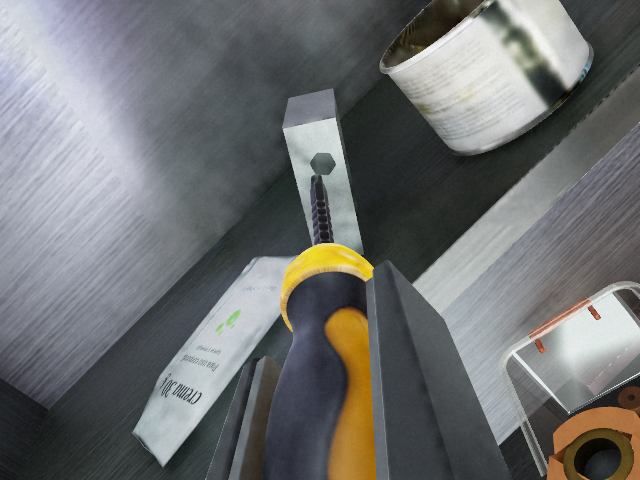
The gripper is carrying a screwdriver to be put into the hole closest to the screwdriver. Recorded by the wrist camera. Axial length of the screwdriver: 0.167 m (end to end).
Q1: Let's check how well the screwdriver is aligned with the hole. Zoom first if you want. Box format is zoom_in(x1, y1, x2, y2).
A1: zoom_in(250, 120, 350, 220)
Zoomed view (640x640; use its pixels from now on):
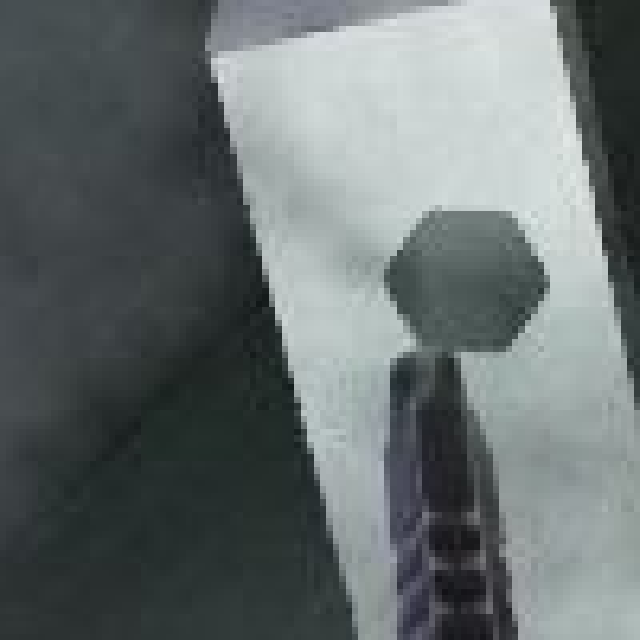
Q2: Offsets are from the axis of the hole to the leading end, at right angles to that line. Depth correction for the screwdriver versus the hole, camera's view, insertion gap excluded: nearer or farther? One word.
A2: nearer
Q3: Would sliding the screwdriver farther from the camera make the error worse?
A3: Yes
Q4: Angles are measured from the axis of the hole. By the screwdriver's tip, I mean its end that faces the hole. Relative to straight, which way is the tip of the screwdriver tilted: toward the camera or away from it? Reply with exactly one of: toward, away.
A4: toward
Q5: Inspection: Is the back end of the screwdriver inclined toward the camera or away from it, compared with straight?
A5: The back end is inclined 4° away from the camera.
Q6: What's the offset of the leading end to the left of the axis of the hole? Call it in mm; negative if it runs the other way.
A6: 2
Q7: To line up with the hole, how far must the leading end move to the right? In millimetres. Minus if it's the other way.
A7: 2
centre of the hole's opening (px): (466, 281)
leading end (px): (426, 353)
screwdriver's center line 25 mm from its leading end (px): (449, 551)
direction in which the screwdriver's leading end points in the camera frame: [-0.05, -0.52, 0.86]
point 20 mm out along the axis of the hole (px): (468, 405)
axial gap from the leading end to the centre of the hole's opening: 5 mm
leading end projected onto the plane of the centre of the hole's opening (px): (426, 325)
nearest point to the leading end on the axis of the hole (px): (466, 308)
